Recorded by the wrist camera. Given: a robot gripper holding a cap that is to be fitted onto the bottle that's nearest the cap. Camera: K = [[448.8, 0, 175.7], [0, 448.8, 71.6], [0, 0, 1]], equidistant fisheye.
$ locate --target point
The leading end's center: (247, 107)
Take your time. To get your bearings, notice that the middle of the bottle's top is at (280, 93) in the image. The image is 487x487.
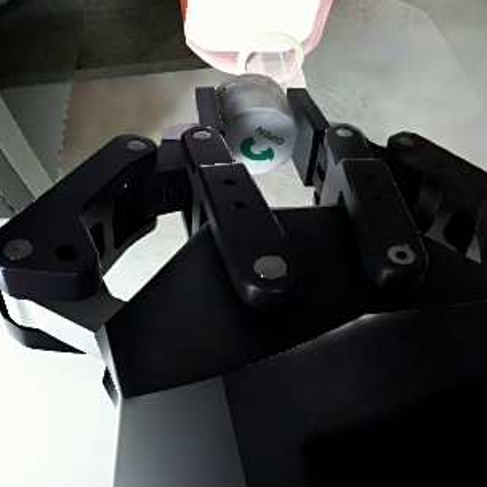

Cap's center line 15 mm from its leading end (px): (252, 130)
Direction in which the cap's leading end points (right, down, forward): [0.00, -0.48, 0.88]
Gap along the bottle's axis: 16.3 mm
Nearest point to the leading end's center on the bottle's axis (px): (287, 122)
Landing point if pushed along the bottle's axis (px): (241, 77)
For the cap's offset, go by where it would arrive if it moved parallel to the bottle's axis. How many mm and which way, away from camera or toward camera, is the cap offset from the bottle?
15.2 mm toward the camera.
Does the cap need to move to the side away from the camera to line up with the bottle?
Yes
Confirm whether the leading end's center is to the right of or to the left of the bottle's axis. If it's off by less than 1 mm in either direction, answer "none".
Left
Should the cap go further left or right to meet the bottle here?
right
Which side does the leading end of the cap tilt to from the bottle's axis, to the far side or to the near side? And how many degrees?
16.2° to the far side
